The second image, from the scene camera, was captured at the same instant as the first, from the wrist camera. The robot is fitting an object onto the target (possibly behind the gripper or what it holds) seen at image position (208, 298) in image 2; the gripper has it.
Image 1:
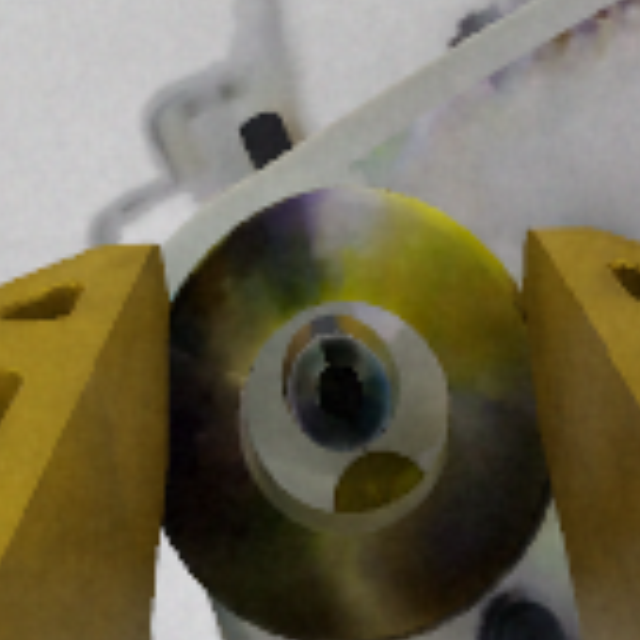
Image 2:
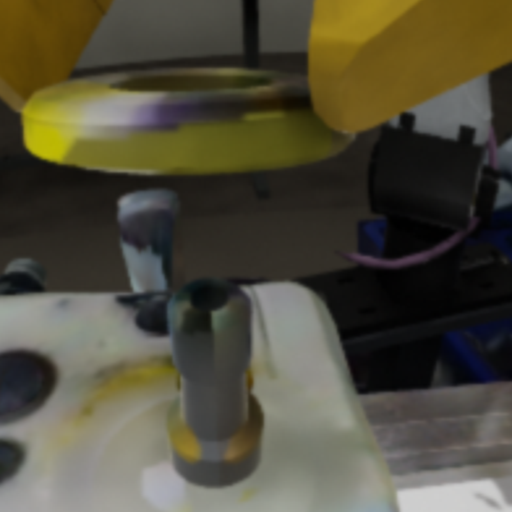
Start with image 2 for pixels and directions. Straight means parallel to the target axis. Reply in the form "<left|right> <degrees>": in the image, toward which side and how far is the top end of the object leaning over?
right 4
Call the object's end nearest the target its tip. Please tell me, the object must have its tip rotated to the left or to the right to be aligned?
To the right.
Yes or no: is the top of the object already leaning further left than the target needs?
no
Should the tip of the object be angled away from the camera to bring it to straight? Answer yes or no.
yes
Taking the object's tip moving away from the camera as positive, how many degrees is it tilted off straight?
-10°
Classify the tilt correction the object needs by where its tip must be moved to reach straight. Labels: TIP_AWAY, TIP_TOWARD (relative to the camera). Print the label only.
TIP_AWAY
